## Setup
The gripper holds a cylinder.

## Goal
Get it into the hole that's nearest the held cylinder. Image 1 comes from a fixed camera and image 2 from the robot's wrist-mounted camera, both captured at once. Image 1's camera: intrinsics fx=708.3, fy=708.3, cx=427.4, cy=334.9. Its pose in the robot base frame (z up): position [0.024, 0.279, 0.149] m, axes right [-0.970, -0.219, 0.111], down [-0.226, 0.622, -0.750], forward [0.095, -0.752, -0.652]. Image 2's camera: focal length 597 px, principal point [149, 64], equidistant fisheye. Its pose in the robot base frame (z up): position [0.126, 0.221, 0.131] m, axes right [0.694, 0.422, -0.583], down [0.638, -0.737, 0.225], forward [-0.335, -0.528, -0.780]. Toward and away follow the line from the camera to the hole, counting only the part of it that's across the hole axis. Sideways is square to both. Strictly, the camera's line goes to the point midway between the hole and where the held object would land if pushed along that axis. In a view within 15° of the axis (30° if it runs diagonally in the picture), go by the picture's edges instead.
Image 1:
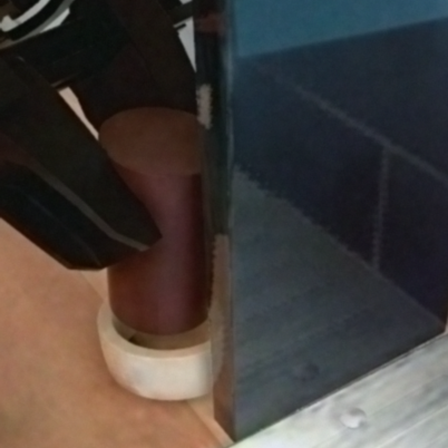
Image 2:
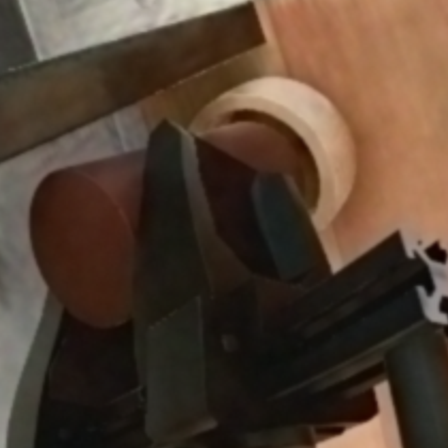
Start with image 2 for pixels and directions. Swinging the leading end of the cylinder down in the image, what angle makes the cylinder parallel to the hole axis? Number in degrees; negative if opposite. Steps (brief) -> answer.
Leading end at [252, 181]
50 mm back along its center line: [81, 249]
If it were straight, that would be at [109, 297]
The difference has a component of 55.3 px up in the image
At about 6.2 px/mm, that's 55.3 / 6.2 = 8.9 mm
Its back end leans asin(8.9 / 50) = 10° that way, so its leading end points down in the image
Answer: -10

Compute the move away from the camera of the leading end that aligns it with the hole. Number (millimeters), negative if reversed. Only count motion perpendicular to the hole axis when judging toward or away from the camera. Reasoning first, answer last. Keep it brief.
Image 2: leading end at [252, 181], hole at [253, 177]
Image 1: leading end at [163, 299], hole at [174, 309]
Let g be the gap along the axis, d the offset away from image 2's camera, and s the offset downward in image 2
s ≈ 0.5 mm
In image 2 it looks 0.8 mm out along the axis: 0.58 g + 0.81 d = 0.8
In image 1 it looks -2.6 mm across the axis (right is positive): 0.66 d - 0.76 s = -2.6
Solving: g = 6.1 mm, d = -3.4 mm
Answer: 3.4
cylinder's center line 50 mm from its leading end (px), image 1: [164, 142]
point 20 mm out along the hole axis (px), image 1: [165, 251]
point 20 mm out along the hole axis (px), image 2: [210, 213]
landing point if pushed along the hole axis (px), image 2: [264, 171]
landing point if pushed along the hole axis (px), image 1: [165, 315]

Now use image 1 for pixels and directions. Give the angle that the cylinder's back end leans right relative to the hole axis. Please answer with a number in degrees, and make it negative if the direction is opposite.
7

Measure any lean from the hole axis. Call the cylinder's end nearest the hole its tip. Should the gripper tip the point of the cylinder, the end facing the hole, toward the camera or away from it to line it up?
Toward the camera

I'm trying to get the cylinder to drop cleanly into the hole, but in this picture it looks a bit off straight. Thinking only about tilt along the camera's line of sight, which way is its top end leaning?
Toward the camera
